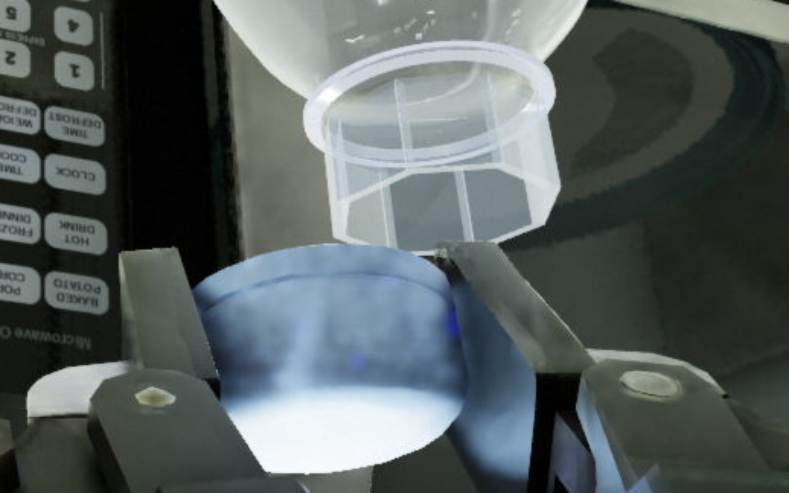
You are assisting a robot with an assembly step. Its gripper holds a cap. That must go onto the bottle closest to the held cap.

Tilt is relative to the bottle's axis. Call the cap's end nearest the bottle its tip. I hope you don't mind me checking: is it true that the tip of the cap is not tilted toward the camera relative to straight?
Yes
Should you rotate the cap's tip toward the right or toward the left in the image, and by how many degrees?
Toward the right, 3°
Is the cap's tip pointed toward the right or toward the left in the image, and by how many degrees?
Toward the left, 3°
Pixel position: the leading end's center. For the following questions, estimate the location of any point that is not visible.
[309, 308]
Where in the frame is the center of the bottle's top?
[443, 214]
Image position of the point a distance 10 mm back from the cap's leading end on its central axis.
[321, 385]
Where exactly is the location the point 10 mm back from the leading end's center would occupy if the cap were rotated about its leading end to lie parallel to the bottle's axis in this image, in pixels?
[317, 388]
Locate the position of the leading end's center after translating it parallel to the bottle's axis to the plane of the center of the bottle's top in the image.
[302, 226]
